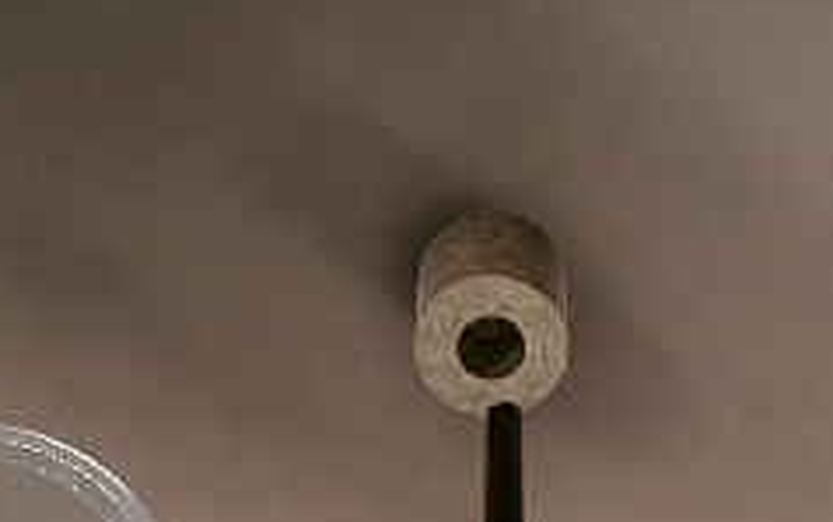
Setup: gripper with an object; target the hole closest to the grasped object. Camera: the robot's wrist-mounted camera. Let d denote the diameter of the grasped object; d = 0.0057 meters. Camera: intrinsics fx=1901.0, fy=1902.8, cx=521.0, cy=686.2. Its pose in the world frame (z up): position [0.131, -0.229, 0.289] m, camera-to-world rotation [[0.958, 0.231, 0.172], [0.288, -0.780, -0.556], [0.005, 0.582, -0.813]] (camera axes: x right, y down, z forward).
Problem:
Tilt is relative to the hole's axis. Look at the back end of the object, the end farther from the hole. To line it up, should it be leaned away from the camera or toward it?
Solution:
Toward it

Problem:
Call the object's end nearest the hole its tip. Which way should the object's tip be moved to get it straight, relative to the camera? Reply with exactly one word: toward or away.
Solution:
away

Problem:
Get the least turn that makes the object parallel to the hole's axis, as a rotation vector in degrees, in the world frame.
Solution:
[-2, -1, 0]

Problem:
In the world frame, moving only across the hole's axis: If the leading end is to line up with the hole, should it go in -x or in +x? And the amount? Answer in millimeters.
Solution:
3 mm -x

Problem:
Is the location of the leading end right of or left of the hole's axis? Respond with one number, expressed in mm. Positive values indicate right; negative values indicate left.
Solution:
2

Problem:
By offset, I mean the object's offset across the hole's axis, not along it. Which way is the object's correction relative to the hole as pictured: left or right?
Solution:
Left

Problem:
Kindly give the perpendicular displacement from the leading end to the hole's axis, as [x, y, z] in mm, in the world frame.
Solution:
[-3.1, 3.4, 0.0]

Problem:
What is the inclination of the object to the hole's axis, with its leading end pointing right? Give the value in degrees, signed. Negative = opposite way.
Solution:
0

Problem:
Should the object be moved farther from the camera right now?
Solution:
No

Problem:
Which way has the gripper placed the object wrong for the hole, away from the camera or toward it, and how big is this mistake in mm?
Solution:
Away from the camera, 4 mm.

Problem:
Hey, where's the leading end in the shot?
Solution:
(503, 417)

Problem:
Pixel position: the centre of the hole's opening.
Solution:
(491, 348)

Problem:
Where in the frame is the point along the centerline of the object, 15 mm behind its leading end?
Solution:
(503, 469)

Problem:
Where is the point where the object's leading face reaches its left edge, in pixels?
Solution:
(484, 417)

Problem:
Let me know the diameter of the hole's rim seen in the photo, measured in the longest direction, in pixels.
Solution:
71

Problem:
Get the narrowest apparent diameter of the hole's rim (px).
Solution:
64

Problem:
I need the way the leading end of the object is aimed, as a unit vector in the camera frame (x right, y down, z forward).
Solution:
[-0.01, -0.61, 0.79]

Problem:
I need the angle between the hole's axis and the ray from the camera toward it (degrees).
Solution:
26

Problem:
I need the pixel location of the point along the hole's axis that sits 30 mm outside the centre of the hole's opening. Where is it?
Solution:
(489, 439)

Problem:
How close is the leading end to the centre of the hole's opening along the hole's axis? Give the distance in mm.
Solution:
15 mm

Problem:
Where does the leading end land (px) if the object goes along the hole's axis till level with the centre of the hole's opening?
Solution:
(503, 372)

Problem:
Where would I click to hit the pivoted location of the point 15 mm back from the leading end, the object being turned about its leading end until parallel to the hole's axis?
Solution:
(503, 465)

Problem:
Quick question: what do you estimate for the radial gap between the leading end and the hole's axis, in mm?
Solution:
5
